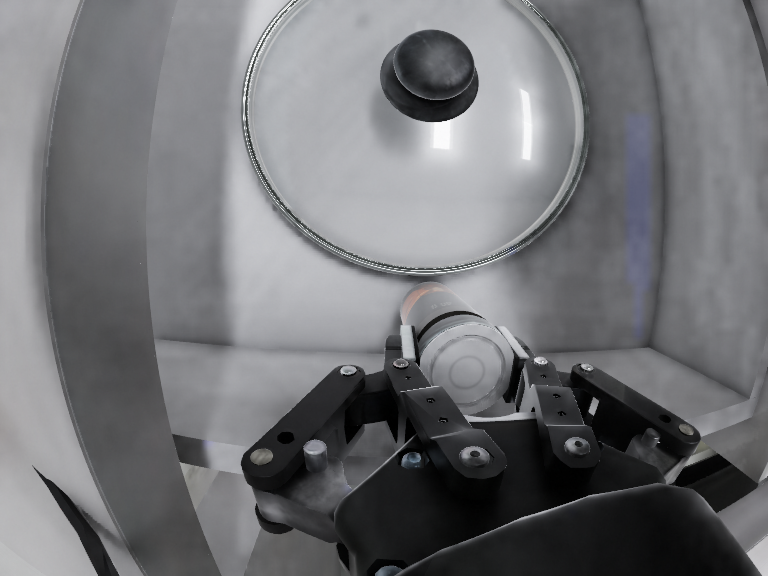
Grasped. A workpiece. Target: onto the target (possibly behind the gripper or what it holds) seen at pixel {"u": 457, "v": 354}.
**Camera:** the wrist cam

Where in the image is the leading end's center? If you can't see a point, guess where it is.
(460, 359)
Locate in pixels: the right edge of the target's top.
(499, 352)
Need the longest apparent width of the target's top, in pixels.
89
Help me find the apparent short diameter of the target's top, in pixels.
80
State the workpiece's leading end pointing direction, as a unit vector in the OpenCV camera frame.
[-0.01, -0.22, 0.98]
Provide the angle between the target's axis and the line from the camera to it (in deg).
24.0
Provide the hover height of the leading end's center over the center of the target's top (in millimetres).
7.5
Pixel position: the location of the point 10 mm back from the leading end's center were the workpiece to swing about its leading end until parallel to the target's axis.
(465, 368)
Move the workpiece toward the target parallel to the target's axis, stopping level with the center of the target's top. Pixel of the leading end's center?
(456, 353)
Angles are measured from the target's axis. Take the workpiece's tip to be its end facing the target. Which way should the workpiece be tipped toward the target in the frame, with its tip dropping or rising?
dropping
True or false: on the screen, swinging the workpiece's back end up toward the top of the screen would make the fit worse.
False
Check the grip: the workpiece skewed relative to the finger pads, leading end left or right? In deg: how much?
0.9° left
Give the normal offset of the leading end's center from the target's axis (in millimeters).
0.4
